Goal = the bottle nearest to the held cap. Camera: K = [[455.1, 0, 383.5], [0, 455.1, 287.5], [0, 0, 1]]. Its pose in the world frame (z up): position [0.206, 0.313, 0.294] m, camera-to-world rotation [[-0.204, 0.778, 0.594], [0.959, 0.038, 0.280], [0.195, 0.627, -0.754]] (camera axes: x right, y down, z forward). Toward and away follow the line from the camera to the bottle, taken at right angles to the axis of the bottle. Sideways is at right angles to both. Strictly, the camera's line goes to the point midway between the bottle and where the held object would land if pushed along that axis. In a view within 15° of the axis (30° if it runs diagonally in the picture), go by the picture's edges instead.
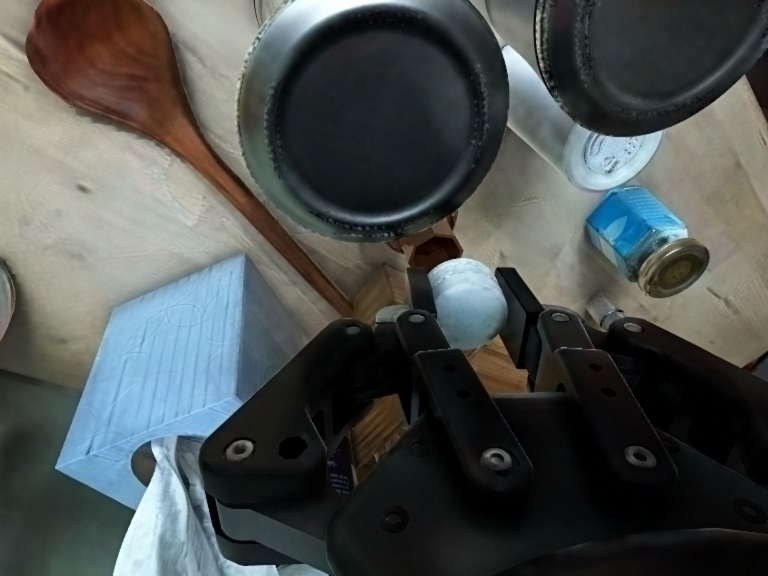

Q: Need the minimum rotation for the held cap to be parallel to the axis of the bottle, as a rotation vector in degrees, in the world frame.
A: [-11, 9, 0]

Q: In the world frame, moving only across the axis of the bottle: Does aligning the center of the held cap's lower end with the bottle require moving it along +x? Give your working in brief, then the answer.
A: Move right ≈ -1.9 mm, along [-0.60, 0.80, 0.00]
Move to the far side ≈ -0.3 mm, along [0.80, 0.60, 0.00]
x: -1.9 × -0.6 + -0.3 × 0.8 = 0.9 mm
Final answer: Yes

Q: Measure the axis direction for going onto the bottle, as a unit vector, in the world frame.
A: [0.00, 0.00, -1.00]

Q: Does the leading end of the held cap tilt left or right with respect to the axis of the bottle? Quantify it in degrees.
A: Right, 3 degrees

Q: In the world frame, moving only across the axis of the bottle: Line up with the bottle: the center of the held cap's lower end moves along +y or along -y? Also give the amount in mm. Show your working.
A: Move right ≈ -1.9 mm, along [-0.60, 0.80, 0.00]
Move to the far side ≈ -0.3 mm, along [0.80, 0.60, 0.00]
y: -1.9 × 0.8 + -0.3 × 0.6 = -1.7 mm
Final answer: -y, 1.7 mm

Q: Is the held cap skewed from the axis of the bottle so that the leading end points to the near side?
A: No

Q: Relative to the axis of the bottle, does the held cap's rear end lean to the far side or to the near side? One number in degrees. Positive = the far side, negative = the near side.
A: -14
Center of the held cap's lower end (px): (458, 292)
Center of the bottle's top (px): (435, 256)
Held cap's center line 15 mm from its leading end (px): (466, 312)
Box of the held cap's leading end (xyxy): [420, 257, 496, 324]
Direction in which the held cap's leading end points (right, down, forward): [-0.04, -0.48, 0.88]
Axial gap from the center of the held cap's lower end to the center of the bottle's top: 24.6 mm
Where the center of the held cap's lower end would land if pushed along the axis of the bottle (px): (440, 255)
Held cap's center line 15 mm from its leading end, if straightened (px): (471, 318)
